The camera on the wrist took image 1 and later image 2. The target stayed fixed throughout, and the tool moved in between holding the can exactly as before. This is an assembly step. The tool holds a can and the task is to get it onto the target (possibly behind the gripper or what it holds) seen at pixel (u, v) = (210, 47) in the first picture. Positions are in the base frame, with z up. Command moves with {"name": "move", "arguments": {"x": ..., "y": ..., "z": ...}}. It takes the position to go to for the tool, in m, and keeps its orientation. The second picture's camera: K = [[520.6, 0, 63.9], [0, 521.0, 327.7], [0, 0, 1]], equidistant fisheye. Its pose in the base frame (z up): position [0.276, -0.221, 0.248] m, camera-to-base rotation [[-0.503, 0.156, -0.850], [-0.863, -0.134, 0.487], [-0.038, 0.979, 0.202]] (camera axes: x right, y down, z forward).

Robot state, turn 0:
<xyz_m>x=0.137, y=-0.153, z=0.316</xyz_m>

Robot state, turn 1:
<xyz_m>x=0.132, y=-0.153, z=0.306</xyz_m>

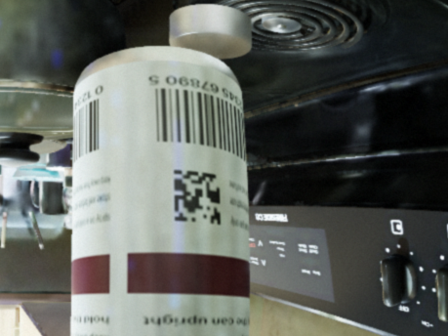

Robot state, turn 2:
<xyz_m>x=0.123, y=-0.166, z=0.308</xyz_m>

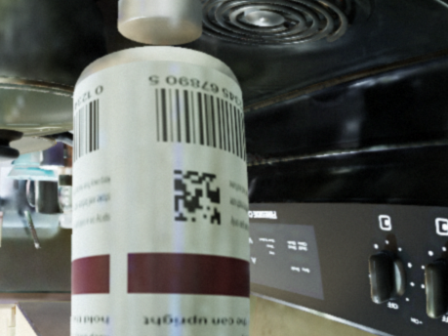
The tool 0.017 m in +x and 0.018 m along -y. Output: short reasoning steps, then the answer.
Now at x=0.123, y=-0.166, z=0.308
Move by x=0.017, y=-0.018, z=0.000
x: 0.123 + 0.017 = 0.140
y: -0.166 - 0.018 = -0.184
z: 0.308 + 0.000 = 0.308
=> {"name": "move", "arguments": {"x": 0.140, "y": -0.184, "z": 0.308}}
